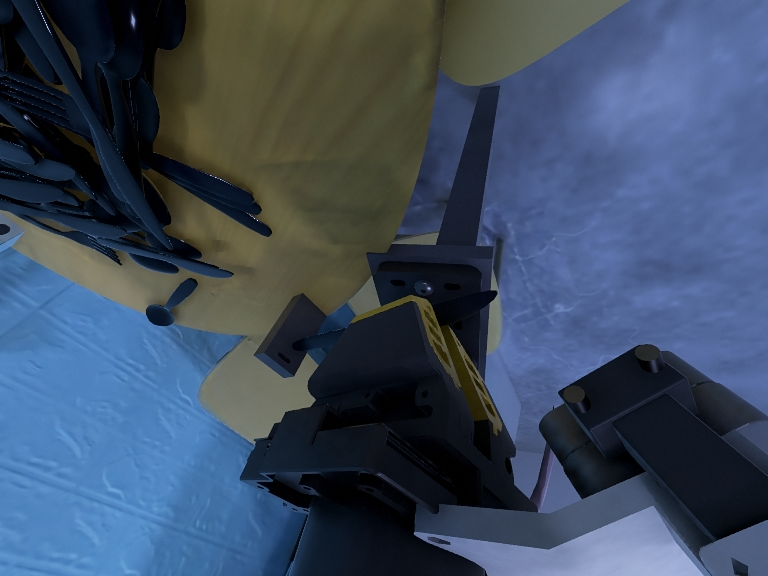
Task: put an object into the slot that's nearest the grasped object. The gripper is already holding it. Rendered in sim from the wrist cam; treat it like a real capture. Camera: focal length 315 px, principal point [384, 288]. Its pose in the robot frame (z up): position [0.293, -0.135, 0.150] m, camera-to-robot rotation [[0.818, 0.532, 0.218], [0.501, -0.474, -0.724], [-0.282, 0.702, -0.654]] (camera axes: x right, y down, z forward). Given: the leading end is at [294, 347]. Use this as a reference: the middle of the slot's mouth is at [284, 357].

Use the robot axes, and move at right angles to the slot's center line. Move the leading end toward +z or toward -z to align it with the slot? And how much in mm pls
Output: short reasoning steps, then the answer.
Move toward the bottom of the picture ≈ 5.9 mm, along [0.66, -0.25, 0.71]
Move away from the viewer ≈ -8.7 mm, along [0.66, -0.26, -0.71]
z: 5.9 × 0.71 + -8.7 × -0.71 = 10.4 mm
So: 10.4 mm +z
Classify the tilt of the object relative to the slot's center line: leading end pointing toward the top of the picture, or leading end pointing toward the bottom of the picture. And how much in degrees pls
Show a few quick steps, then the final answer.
Leading end at [294, 347]
50 mm back along its center line: [338, 337]
If it were straight, that would be at [337, 337]
The difference has a component of 0.0 px toward the bottom of the picture
At about 1.48 px/mm, that's 0.0 / 1.48 = 0.0 mm
Its back end leans asin(0.0 / 50) = 0° that way
So: 0°
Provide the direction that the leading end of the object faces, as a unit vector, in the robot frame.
[-0.37, -0.93, 0.00]
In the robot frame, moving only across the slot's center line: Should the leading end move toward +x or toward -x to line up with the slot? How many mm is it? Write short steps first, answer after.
Move toward the bottom of the picture ≈ 5.9 mm, along [0.66, -0.25, 0.71]
Move away from the viewer ≈ -8.7 mm, along [0.66, -0.26, -0.71]
x: 5.9 × 0.66 + -8.7 × 0.66 = -1.8 mm
So: 1.8 mm -x
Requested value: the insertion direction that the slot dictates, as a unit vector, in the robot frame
[-0.36, -0.93, 0.00]
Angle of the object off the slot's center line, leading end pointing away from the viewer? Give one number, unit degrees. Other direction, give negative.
0
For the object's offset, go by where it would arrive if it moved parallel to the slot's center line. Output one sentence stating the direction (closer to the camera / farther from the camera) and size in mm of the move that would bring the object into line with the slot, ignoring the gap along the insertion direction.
Move it 8.7 mm closer to the camera.
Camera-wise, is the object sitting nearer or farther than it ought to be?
farther
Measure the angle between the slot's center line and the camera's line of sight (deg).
34
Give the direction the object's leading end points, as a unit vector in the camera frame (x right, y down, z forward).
[-0.77, 0.25, 0.59]
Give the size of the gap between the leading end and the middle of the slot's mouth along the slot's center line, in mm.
2.3
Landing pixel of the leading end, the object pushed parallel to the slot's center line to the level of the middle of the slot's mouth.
[292, 348]
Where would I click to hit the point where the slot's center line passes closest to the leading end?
[285, 357]
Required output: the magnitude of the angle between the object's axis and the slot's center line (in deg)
0
